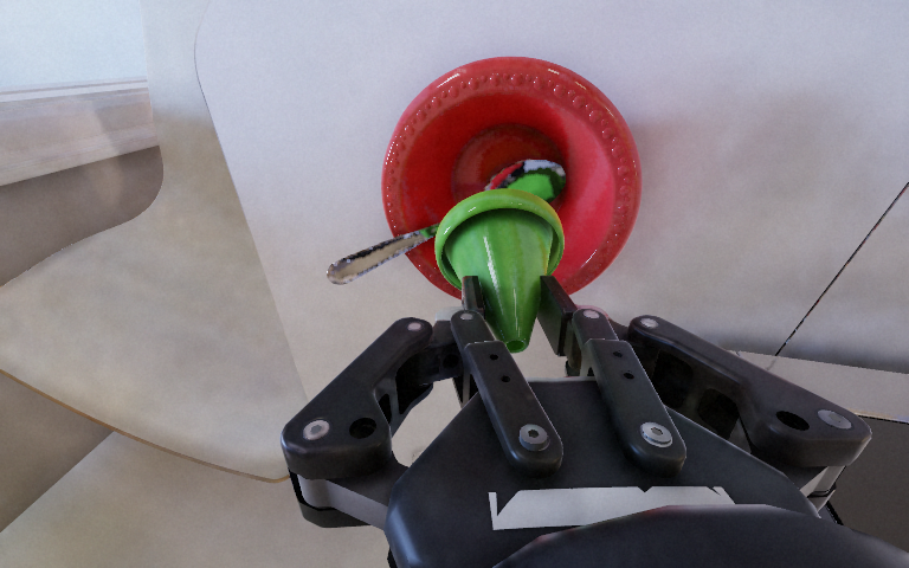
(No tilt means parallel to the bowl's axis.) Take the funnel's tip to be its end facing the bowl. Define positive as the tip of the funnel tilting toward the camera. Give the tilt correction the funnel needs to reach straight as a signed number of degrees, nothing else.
-9.5
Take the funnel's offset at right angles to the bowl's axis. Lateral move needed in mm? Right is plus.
-3.1 mm
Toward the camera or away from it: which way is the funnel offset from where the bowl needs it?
Away
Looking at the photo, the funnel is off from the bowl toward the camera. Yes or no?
No
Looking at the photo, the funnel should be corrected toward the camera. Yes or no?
Yes
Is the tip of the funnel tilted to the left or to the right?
The tip is tilted to the left.
